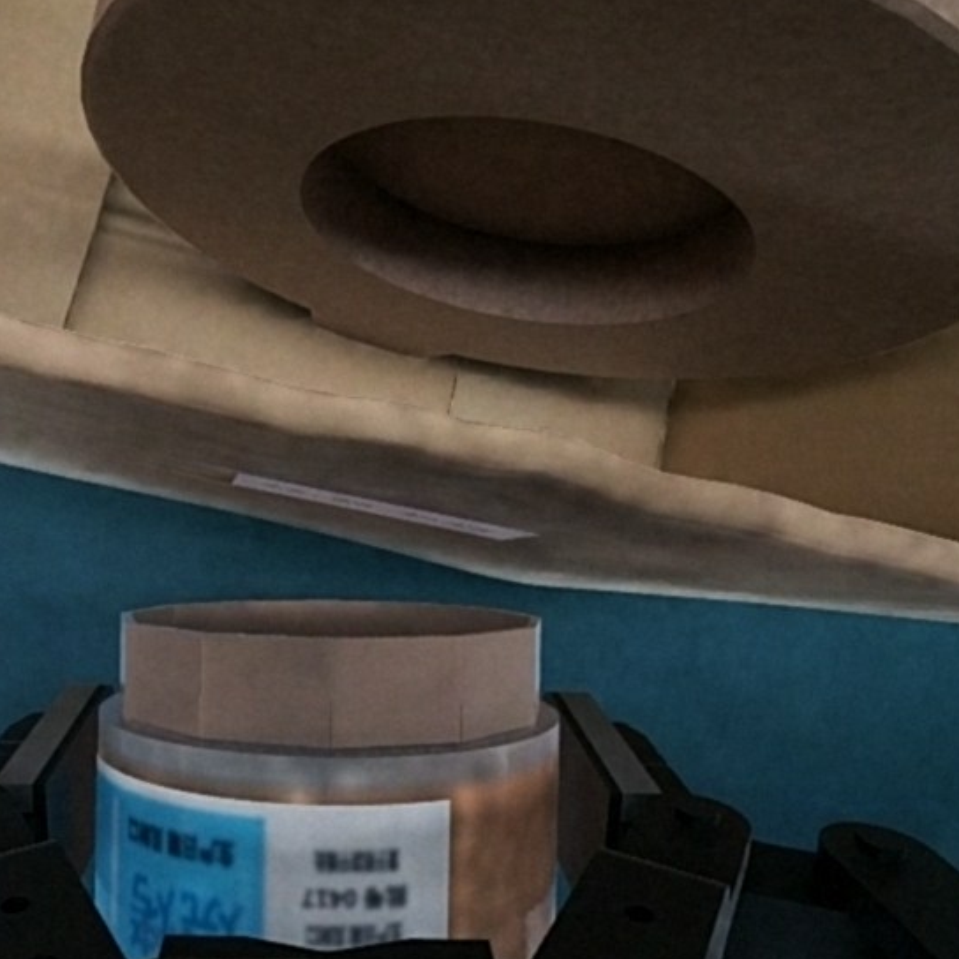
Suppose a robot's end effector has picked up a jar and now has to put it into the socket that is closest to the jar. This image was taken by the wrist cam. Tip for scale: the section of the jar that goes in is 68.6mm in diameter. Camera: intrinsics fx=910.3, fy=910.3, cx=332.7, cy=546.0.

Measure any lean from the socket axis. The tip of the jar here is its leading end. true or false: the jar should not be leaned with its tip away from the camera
false

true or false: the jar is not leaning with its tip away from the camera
true

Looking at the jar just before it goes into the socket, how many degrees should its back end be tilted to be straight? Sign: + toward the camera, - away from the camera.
+5°

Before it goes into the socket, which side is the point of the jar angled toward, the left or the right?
It's angled toward the left.

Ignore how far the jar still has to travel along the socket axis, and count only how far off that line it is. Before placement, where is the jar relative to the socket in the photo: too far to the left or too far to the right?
It's too far to the left.

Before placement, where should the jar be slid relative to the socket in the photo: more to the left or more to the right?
It should be slid more to the right.

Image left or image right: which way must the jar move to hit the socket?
Image right
